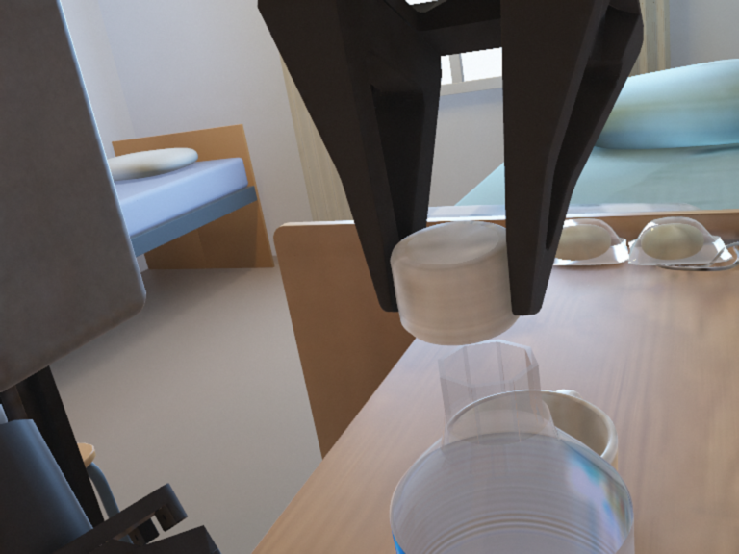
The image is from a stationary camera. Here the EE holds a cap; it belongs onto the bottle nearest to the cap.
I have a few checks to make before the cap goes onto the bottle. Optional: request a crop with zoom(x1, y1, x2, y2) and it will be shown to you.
zoom(340, 180, 590, 430)
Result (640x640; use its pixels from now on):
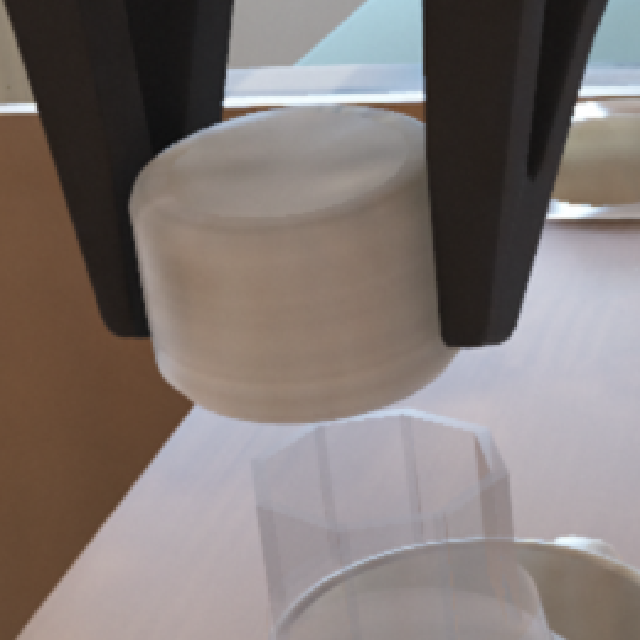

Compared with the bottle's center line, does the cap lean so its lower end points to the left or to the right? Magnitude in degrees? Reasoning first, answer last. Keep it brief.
Lower end at x=313, y=349
10 mm back along its center line: x=299, y=255
If it were straight, that would be at x=300, y=249
The difference has a component of 1.5 px to the left
At about 11.06 px/mm, that's 1.5 / 11.06 = 0.1 mm
Its top leans asin(0.1 / 10) = 1° that way, so its lower end points to the right
So: 1° right

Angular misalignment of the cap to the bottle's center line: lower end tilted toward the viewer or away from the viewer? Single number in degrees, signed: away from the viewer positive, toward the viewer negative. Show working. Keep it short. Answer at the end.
If it were straight, the cap would be seen about 67° from end-on
It's seen about 60° from end-on
Its top leans 67 - 60 = 7° toward the viewer, so its lower end points away from the viewer
So: +7

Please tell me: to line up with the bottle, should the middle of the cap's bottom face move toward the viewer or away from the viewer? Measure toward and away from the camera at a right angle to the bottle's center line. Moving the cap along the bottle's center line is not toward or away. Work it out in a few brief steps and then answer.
Lower end at x=313, y=349, bottle at x=374, y=465
Gap along the axis ≈ 9.6 mm
Pushed straight on, it lands at x=326, y=441
Its miss has a component of 29.0 px away from the viewer
Scale that way ≈ 4.85 px/mm
Offset = 29.0 / 4.85 = 6.0 mm
So: Toward
